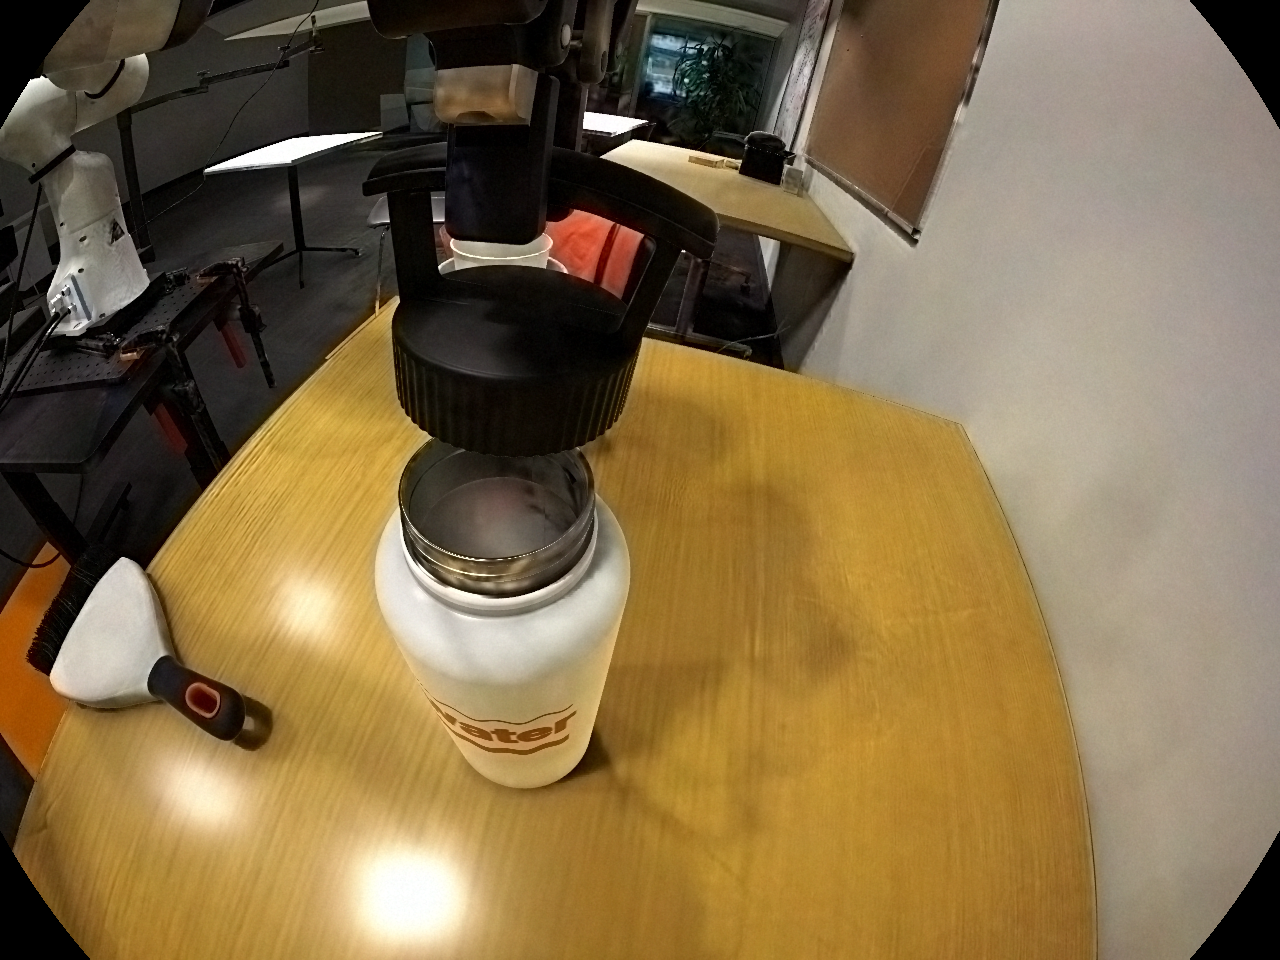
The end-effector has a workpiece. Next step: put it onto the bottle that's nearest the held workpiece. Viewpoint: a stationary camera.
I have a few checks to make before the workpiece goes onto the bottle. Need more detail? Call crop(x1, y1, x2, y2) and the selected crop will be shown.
crop(300, 140, 860, 700)
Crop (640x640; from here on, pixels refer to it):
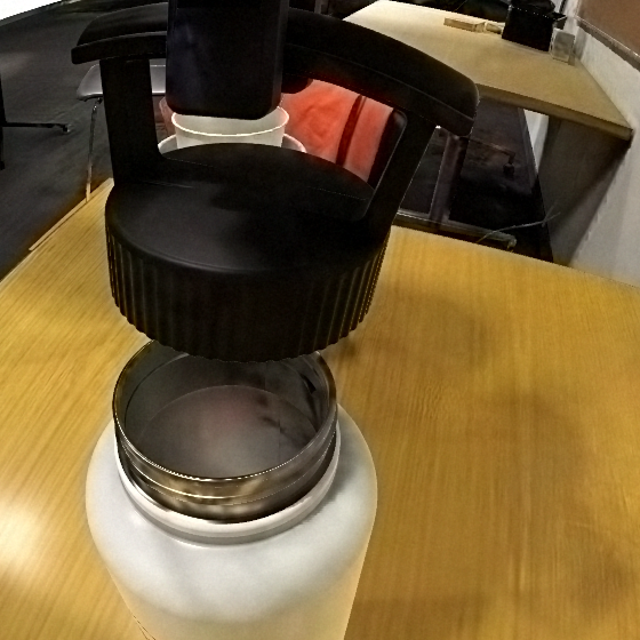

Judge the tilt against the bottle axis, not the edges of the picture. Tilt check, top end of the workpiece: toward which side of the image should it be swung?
Left

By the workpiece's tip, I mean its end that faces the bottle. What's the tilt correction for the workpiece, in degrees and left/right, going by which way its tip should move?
4° right

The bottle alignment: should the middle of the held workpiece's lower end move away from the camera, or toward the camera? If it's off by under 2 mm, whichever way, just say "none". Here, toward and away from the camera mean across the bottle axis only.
Toward
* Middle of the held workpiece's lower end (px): (242, 274)
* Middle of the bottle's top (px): (223, 388)
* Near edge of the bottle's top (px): (227, 483)
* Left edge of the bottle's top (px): (110, 394)
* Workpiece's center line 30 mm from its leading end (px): (253, 168)
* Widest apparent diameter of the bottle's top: 227 px
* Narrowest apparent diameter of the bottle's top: 167 px
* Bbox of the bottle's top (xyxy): [111, 316, 337, 483]
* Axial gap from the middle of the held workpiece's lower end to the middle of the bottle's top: 20.7 mm
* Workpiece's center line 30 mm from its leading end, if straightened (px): (244, 167)
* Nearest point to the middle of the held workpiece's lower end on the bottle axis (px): (219, 324)
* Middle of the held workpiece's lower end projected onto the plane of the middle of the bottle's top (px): (243, 335)
